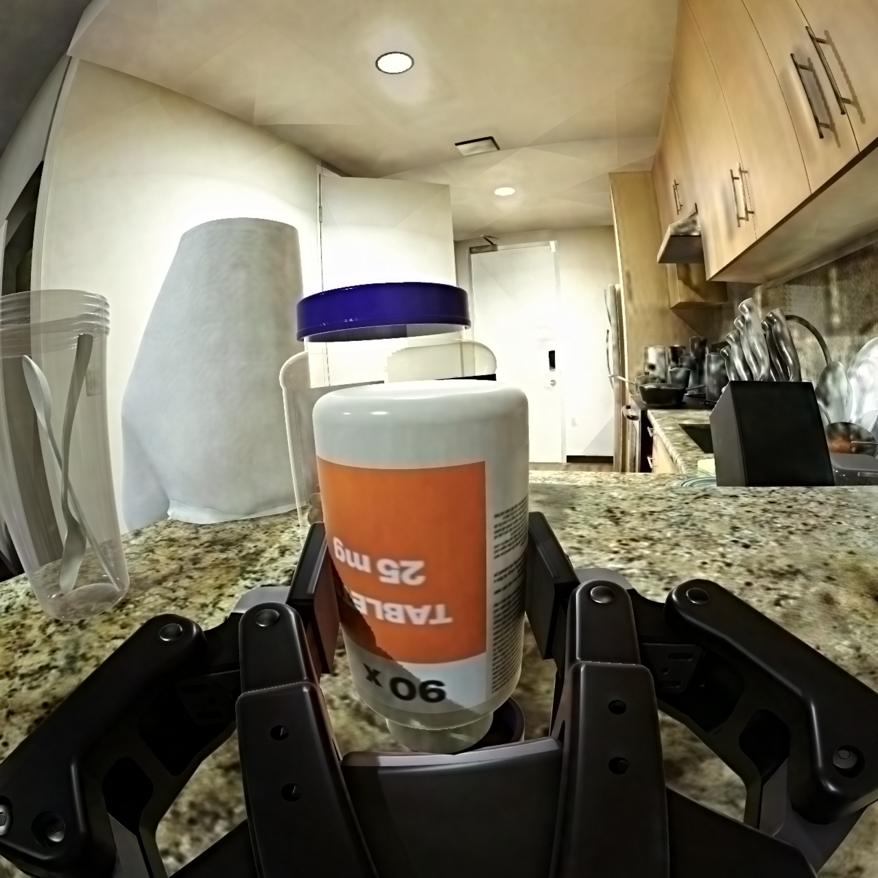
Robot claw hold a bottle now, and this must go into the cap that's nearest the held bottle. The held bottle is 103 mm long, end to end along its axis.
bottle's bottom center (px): [439, 714]
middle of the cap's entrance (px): [463, 720]
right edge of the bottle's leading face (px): [492, 710]
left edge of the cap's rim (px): [410, 723]

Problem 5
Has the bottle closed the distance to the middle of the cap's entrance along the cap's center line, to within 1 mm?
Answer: no
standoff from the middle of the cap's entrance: 4.2 mm
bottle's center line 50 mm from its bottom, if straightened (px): [427, 586]

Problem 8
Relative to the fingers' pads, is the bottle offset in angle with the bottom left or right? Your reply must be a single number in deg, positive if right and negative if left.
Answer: 0

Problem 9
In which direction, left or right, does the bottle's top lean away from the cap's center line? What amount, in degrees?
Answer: right, 1°

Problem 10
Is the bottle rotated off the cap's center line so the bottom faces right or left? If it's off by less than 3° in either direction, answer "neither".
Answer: neither

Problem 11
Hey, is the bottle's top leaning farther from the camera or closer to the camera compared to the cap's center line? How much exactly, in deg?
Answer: closer, 2°

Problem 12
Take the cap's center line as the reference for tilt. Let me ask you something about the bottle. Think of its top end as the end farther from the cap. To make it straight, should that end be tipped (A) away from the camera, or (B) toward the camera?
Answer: A
